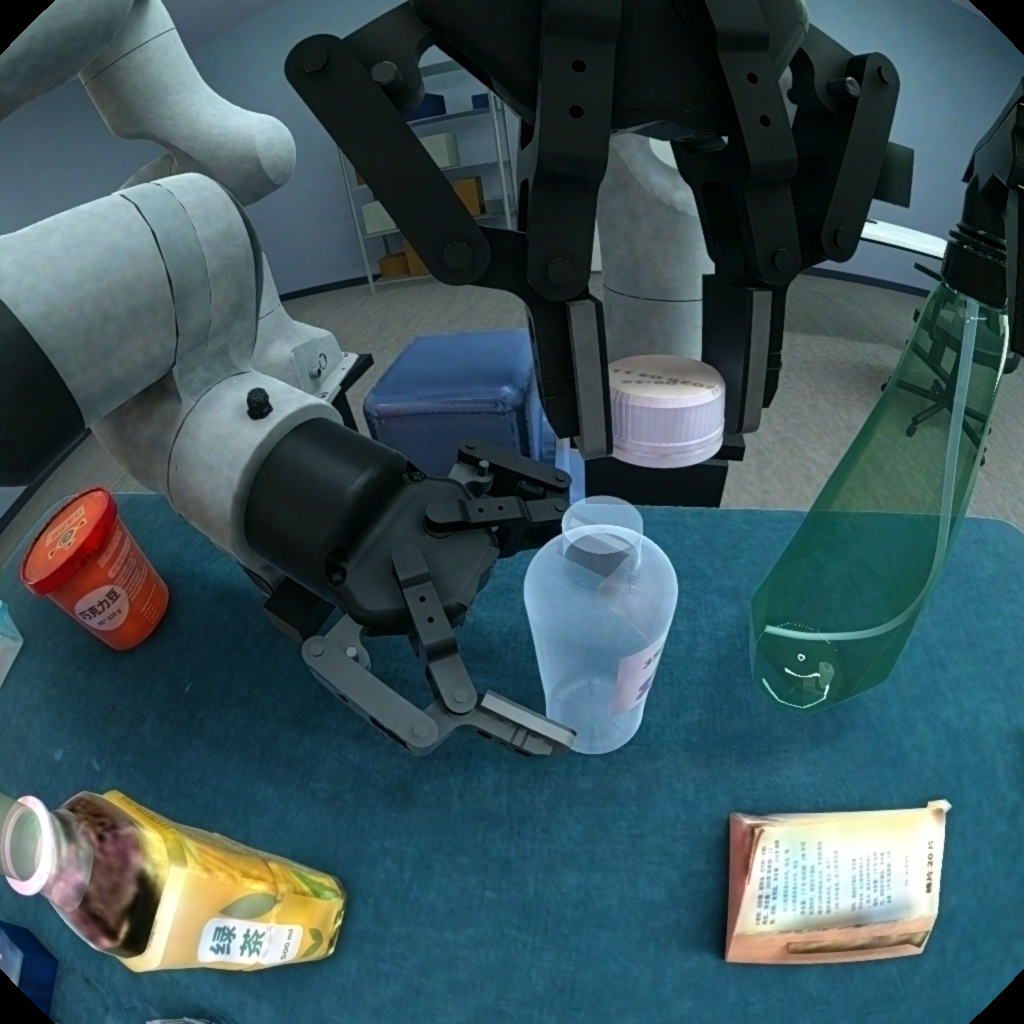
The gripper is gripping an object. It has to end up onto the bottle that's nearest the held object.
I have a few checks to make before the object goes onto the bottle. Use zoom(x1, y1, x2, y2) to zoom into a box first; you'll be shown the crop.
zoom(430, 330, 730, 630)
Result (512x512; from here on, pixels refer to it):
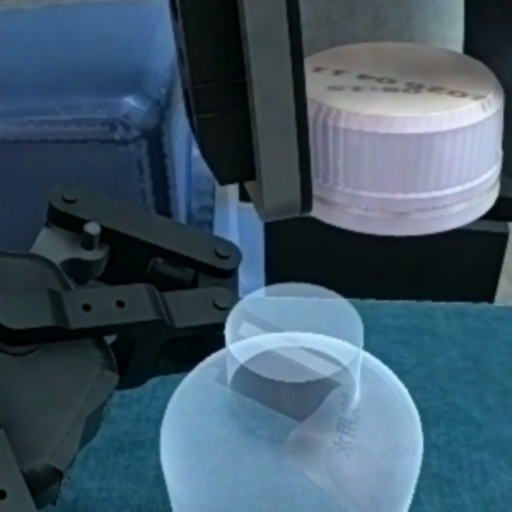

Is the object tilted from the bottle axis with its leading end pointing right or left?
right

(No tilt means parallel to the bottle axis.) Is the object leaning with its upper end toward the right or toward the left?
Its upper end is leaning toward the left.

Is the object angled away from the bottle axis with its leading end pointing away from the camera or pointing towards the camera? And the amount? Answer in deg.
towards, 6°
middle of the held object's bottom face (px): (392, 179)
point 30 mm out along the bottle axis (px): (295, 192)
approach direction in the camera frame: [0.12, 0.72, 0.68]
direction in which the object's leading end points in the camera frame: [0.14, 0.80, 0.59]
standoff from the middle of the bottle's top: 33 mm
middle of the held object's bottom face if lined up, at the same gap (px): (295, 176)
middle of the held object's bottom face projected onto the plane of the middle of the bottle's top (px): (376, 332)
